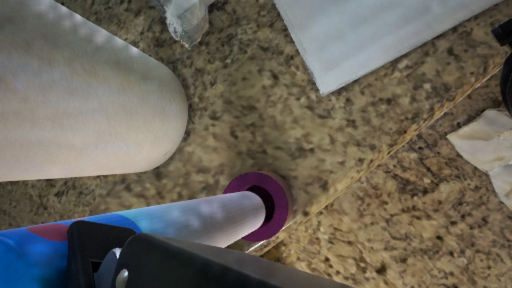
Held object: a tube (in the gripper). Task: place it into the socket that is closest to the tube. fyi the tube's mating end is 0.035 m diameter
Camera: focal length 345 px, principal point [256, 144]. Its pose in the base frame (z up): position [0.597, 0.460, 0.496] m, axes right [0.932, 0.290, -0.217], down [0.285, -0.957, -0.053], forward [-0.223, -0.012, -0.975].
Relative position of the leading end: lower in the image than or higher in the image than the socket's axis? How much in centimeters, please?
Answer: lower, 0.1 cm

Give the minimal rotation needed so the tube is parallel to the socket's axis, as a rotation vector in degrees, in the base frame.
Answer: [0, 4, 0]

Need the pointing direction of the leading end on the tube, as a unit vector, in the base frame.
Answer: [0.06, 0.01, -1.00]

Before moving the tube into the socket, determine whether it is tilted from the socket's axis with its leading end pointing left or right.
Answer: right

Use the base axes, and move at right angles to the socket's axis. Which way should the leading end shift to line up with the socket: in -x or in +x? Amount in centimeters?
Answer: 0.0 cm

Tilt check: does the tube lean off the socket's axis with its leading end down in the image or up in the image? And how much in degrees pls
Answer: down, 1°

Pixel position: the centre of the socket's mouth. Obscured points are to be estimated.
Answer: [253, 206]

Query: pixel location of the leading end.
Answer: [246, 211]

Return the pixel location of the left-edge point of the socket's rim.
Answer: [232, 206]

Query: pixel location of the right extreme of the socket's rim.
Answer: [275, 207]

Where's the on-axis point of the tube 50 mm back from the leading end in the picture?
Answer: [225, 219]

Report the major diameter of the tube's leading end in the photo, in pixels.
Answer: 41 px

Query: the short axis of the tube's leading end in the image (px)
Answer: 37 px

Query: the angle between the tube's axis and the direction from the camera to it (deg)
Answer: 19°

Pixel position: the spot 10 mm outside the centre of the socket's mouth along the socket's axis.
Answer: [251, 208]

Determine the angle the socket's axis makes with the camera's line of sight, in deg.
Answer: 15°

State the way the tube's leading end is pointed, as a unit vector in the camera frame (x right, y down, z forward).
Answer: [0.28, 0.06, 0.96]

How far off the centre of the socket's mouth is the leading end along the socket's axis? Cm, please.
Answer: Can't tell exactly from nearly end-on: about 1.5 to 4.9 cm. A look from the side would settle it.

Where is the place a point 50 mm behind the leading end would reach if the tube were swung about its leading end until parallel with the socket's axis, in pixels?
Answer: [229, 220]

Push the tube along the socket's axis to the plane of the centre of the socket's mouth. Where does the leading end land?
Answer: [253, 207]
